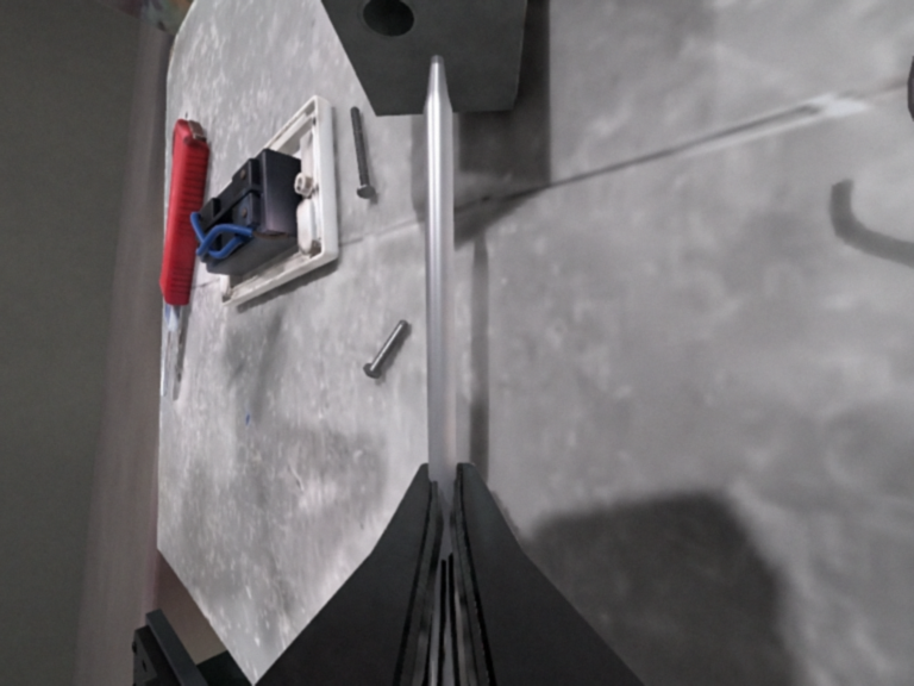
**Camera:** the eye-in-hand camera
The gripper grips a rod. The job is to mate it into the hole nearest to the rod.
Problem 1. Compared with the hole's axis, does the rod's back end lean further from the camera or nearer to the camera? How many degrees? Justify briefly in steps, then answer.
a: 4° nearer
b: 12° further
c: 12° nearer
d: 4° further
Leading end at (437, 58)
50 mm back along its center line: (440, 313)
If it were straight, that would be at (438, 312)
The difference has a component of 2.1 px further from the camera
At about 0.55 px/mm, that's 2.1 / 0.55 = 3.8 mm
Its back end leans asin(3.8 / 50) = 4° that way, so its leading end points nearer to the camera
=> d

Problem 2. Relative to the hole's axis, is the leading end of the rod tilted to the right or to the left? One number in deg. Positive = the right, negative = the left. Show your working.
Leading end at (437, 58)
50 mm back along its center line: (440, 313)
If it were straight, that would be at (438, 312)
The difference has a component of 2.8 px to the right
At about 5.02 px/mm, that's 2.8 / 5.02 = 0.6 mm
Its back end leans asin(0.6 / 50) = 1° that way, so its leading end points to the left
=> -1
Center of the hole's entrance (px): (388, 17)
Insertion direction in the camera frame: [-0.01, -1.00, 0.02]
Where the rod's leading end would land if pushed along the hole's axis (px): (436, 21)
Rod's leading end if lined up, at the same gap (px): (388, 55)
